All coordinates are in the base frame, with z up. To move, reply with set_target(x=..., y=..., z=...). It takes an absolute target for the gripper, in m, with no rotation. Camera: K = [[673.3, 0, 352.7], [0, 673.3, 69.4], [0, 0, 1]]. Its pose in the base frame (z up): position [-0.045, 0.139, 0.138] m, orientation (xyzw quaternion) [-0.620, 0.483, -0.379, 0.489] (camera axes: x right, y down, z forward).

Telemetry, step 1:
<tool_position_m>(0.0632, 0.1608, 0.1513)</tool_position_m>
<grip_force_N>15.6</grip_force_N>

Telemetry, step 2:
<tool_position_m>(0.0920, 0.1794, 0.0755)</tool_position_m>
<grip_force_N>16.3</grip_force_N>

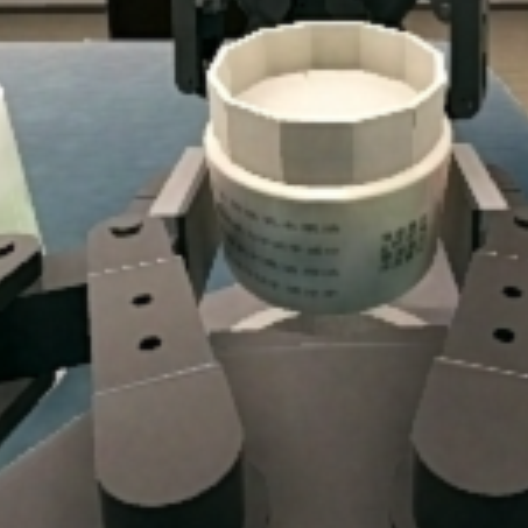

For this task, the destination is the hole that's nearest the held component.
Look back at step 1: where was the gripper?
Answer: (0.0632, 0.1608, 0.1513)
